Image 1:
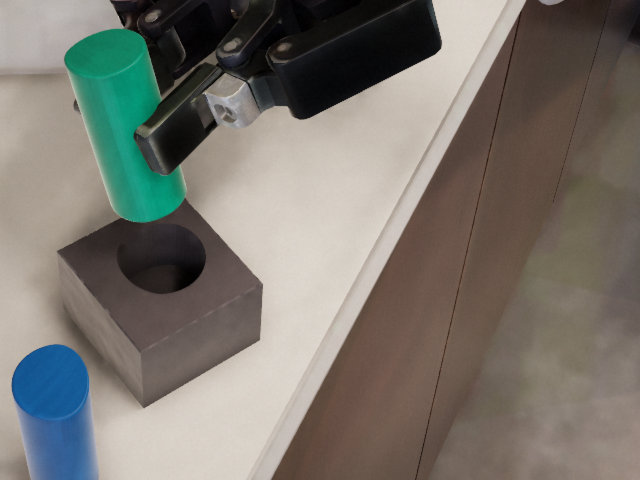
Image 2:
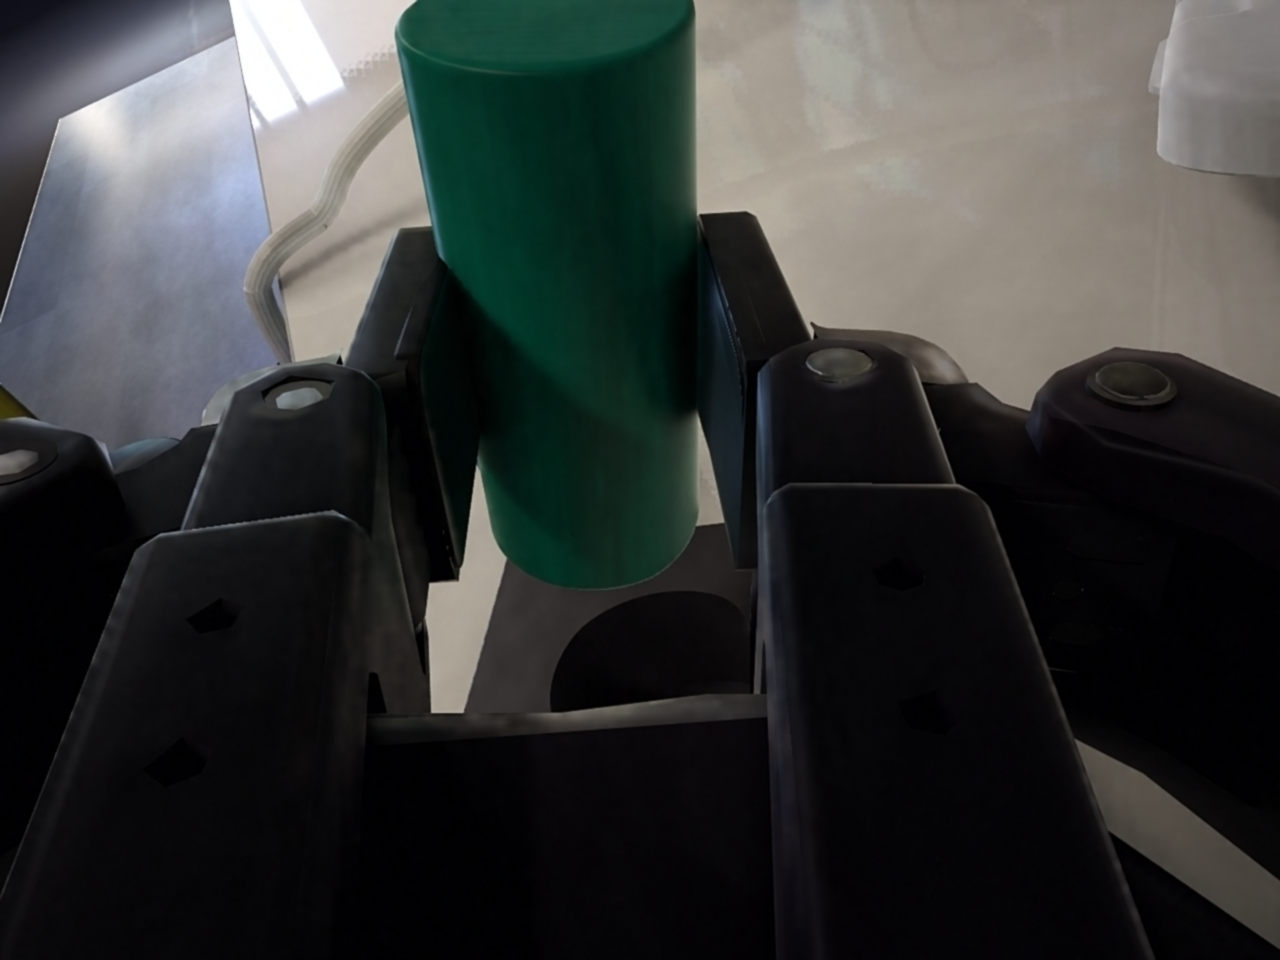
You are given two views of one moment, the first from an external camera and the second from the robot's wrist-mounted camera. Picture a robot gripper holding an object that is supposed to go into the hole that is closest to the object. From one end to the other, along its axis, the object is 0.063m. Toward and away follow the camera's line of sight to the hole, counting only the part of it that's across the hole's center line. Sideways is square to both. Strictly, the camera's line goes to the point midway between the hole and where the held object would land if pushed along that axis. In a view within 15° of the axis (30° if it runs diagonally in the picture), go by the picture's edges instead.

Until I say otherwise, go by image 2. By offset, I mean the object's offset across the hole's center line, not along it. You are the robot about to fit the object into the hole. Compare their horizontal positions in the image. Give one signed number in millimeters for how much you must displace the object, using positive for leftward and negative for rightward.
+3.8 mm
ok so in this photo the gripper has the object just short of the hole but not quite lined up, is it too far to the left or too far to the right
too far to the right
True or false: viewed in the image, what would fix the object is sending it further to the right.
False
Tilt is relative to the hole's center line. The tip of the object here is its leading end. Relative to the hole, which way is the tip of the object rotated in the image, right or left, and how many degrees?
Left, 15 degrees
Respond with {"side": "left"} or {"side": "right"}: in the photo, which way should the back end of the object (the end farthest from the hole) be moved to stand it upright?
{"side": "left"}
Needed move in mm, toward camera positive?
0.8 mm
